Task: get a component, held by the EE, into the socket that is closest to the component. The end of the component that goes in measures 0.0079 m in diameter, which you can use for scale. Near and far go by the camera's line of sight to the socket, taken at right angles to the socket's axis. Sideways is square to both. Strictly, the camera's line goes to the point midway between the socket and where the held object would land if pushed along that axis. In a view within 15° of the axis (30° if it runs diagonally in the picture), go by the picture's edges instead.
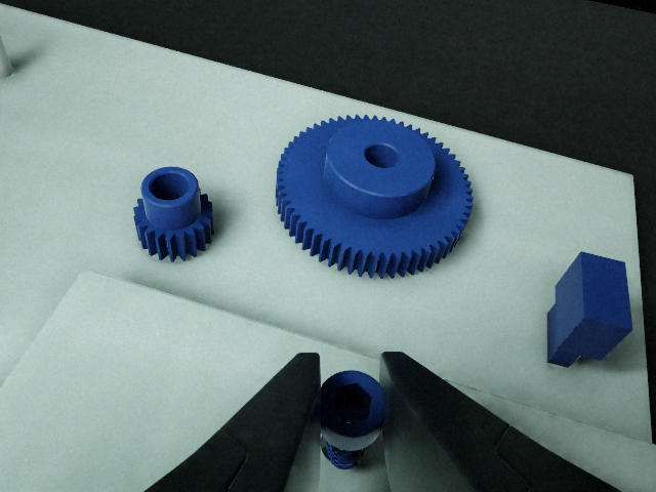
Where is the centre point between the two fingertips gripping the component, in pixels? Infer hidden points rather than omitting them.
(343, 379)
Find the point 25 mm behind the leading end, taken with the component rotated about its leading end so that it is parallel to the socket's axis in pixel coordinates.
(363, 403)
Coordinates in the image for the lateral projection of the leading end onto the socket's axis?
(342, 439)
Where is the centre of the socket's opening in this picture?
(341, 443)
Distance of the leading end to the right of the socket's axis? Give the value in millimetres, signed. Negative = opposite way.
1.2
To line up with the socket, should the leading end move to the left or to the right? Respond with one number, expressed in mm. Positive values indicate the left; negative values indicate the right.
1.2
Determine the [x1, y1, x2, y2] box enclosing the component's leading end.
[326, 431, 363, 469]
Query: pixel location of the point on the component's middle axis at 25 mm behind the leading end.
(351, 407)
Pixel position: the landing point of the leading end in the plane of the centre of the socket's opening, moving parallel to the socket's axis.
(343, 454)
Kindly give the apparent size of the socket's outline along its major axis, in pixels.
42 px
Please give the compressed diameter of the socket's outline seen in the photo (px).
39 px
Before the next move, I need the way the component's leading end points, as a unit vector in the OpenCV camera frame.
[-0.02, 0.59, 0.81]
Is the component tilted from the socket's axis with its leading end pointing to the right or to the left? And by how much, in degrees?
Right, 4 degrees
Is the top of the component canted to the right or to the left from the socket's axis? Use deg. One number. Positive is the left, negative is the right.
4
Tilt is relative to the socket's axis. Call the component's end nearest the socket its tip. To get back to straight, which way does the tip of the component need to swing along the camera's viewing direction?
Toward the camera
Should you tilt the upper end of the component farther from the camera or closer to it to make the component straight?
farther
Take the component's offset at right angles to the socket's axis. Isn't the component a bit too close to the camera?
Yes
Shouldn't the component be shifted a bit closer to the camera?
No
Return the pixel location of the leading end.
(344, 450)
